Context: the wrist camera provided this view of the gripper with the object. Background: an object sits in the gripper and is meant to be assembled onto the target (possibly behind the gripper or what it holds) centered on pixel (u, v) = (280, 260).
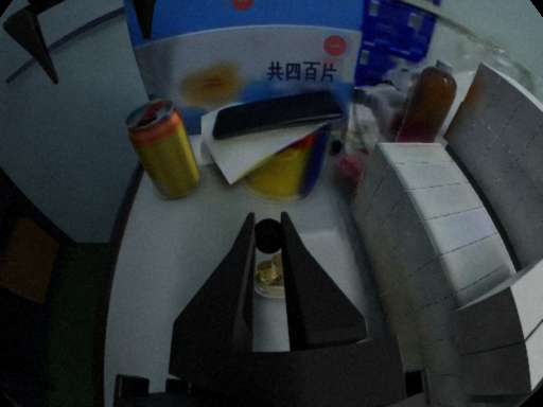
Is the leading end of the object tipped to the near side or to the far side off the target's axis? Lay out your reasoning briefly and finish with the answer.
Leading end at (269, 243)
10 mm back along its center line: (268, 232)
If it were straight, that would be at (268, 235)
The difference has a component of 3.5 px to the far side
At about 1.64 px/mm, that's 3.5 / 1.64 = 2.1 mm
Its tail end leans asin(2.1 / 10) = 12° that way, so its leading end points to the near side
Final answer: Near side

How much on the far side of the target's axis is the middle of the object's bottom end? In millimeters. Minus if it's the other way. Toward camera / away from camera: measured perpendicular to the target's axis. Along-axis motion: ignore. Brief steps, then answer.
Leading end at (269, 243), target at (280, 260)
Gap along the axis ≈ 30.3 mm
Pushed straight on, it lands at (270, 263)
Its miss has a component of 3.0 px to the near side
Scale that way ≈ 1.33 px/mm
Offset = 3.0 / 1.33 = 2.3 mm
Final answer: -2.3

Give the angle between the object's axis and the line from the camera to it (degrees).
39 degrees

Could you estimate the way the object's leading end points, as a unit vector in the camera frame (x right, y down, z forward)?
[0.01, 0.75, 0.66]

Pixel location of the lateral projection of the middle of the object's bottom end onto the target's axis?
(281, 240)
